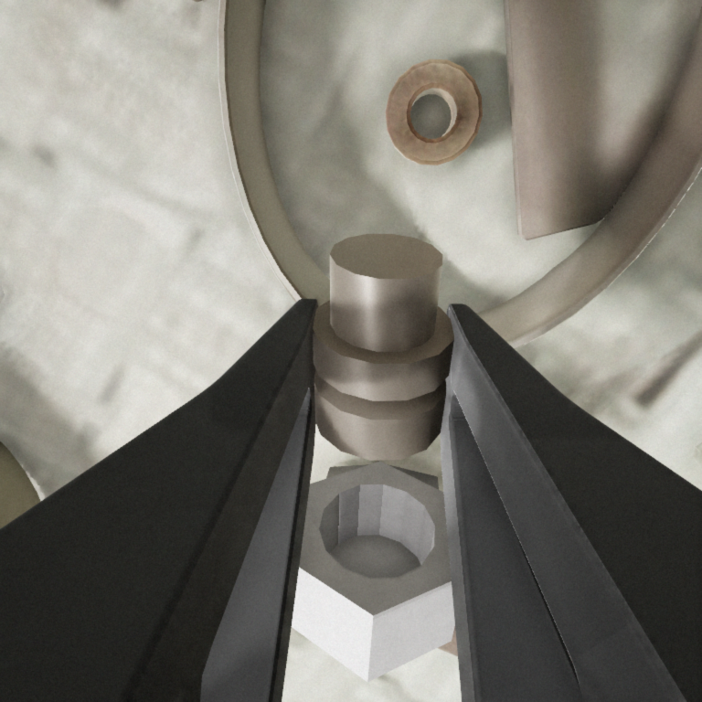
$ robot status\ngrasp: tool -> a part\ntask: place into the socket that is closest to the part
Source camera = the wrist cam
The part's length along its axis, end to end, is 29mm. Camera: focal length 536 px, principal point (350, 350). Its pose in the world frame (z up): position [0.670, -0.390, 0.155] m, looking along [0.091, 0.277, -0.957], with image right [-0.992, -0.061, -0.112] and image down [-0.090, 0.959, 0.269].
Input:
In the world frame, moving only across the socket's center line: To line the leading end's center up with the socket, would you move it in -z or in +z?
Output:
-z
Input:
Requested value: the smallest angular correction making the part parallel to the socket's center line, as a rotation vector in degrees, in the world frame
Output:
[2, 0, 0]
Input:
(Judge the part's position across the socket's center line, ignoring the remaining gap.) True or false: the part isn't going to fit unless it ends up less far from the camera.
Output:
False
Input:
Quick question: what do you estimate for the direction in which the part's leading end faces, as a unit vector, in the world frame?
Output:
[0.00, 0.95, -0.30]
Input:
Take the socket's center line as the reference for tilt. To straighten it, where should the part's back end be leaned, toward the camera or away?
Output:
It should be leaned away from the camera.
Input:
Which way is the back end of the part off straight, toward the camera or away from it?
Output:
Toward the camera, by 2°.
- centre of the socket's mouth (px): (377, 526)
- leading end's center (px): (377, 414)
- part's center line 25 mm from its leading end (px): (386, 282)
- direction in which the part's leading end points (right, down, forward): [-0.03, 0.83, 0.55]
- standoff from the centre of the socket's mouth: 34 mm
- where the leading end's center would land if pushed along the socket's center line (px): (368, 546)
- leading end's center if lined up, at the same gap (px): (387, 397)
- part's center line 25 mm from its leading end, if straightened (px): (386, 280)
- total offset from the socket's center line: 5 mm
